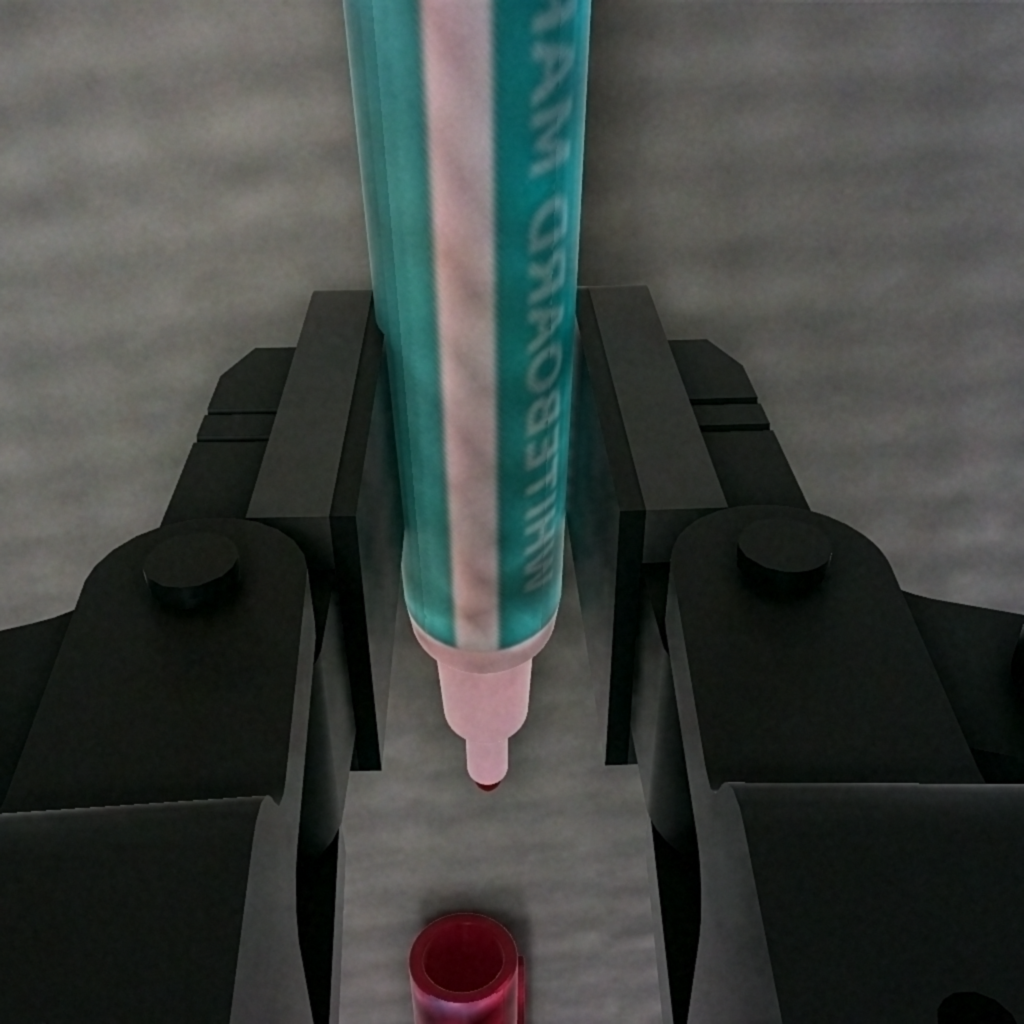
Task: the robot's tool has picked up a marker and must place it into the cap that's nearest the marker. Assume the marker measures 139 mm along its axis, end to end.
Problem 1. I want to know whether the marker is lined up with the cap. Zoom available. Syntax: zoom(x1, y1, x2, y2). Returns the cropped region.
zoom(190, 514, 700, 1024)
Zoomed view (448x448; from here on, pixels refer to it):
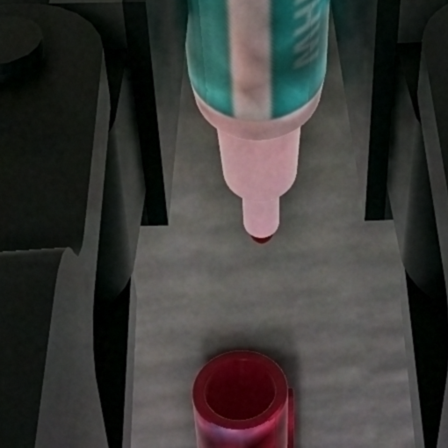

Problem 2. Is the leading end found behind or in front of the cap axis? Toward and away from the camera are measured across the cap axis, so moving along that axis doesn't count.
Behind

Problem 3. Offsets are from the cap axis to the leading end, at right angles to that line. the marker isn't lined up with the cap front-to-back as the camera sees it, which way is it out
back, away from the camera

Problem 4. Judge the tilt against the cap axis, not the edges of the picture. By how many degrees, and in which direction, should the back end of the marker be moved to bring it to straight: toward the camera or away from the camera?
17°, away from the camera

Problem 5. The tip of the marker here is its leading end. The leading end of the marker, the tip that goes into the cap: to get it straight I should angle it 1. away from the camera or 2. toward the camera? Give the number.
2

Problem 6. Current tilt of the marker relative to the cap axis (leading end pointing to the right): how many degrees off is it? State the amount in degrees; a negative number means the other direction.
0

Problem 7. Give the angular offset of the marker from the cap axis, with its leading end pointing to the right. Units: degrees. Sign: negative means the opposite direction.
0

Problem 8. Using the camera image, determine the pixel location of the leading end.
(261, 238)

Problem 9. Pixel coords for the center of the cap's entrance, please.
(239, 387)

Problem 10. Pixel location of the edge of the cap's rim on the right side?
(275, 385)

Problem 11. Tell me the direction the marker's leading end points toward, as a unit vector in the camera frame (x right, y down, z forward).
[0.00, 0.67, 0.74]

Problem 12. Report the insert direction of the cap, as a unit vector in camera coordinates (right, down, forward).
[0.01, 0.86, 0.51]

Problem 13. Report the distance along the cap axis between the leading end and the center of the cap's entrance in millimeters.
30 mm

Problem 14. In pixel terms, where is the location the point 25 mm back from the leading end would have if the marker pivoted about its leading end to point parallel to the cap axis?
(258, 103)

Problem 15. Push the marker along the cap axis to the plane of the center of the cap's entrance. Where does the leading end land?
(265, 373)
